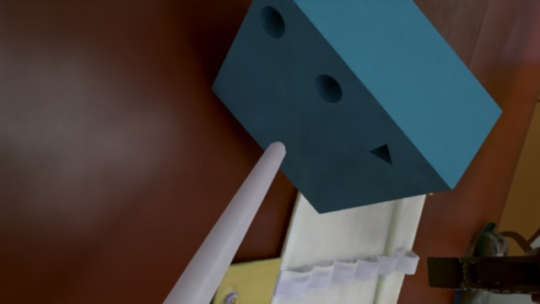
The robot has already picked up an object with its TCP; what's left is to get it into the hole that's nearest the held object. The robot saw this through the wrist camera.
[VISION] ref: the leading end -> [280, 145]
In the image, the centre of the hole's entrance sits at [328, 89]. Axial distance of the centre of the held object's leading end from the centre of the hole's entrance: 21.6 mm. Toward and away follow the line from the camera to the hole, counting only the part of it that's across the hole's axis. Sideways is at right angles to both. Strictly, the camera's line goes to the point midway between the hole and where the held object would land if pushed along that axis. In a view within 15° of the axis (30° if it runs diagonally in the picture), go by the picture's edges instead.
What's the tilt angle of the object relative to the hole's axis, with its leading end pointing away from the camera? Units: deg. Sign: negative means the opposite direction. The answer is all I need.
+9
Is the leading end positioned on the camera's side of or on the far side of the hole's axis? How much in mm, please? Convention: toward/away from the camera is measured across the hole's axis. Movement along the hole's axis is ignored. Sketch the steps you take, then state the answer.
Leading end at [280, 145], hole at [328, 89]
Gap along the axis ≈ 21.6 mm
Pushed straight in, it lands at [330, 99]
Its miss has a component of 4.8 px away from the camera
Scale that way ≈ 2.47 px/mm
Offset = 4.8 / 2.47 = 1.9 mm
Answer: far side, 1.9 mm
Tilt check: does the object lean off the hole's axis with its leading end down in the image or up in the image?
up
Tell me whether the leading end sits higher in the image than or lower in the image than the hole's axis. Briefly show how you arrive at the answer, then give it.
Leading end at [280, 145], hole at [328, 89]
Gap along the axis ≈ 21.6 mm
Pushed straight in, it lands at [330, 99]
Its miss has a component of 9.4 px down in the image
Scale that way ≈ 3.66 px/mm
Offset = 9.4 / 3.66 = 2.6 mm
Answer: lower
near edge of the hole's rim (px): [336, 81]
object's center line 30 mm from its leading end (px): [216, 252]
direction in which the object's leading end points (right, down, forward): [0.43, -0.71, 0.56]
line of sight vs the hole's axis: 49°
